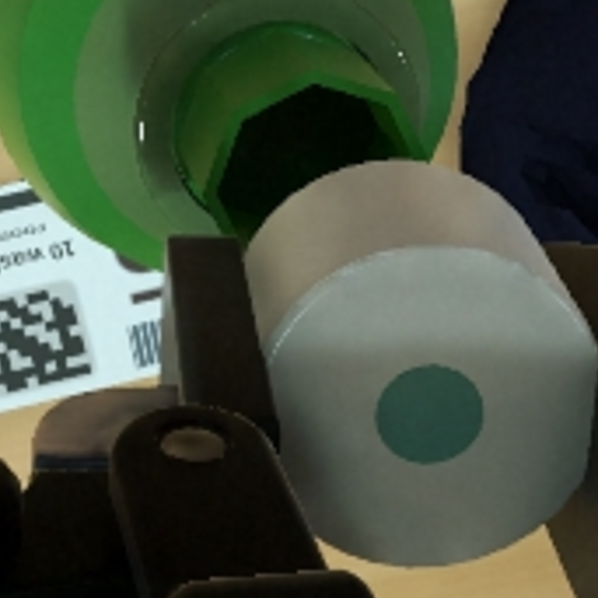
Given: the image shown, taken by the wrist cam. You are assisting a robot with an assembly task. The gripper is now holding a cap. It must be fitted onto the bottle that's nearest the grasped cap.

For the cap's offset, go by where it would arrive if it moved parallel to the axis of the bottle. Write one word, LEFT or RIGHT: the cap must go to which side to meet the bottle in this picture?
LEFT
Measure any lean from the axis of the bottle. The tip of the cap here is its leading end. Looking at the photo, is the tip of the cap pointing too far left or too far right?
It's pointing too far right.
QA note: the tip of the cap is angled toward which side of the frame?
Right
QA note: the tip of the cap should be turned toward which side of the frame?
Left
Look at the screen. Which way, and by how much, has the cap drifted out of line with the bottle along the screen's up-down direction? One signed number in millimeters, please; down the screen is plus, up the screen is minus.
+4.9 mm
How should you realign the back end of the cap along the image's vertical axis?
Tilt it up
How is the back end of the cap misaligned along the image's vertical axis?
Tilted down
